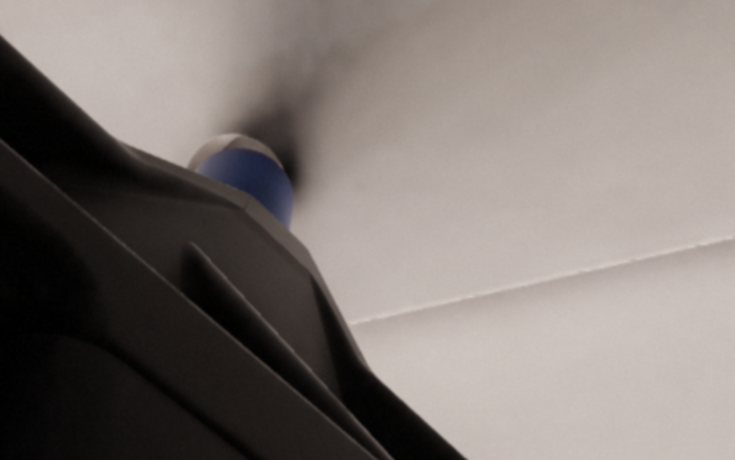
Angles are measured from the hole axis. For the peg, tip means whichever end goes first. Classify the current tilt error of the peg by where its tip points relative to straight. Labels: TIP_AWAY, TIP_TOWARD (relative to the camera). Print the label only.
TIP_AWAY

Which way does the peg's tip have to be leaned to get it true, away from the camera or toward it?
Toward

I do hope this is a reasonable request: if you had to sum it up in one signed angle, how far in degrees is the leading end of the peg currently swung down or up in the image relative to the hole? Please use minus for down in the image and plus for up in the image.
+18°

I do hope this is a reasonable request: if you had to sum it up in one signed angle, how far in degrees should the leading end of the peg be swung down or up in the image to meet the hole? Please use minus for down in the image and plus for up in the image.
-18°

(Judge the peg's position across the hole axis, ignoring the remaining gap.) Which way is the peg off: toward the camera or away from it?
Toward the camera, 2.4 mm.

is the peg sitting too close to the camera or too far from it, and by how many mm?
too close to the camera, 2.4 mm

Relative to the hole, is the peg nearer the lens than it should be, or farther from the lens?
Nearer

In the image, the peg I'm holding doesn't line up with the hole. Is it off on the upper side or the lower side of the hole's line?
lower
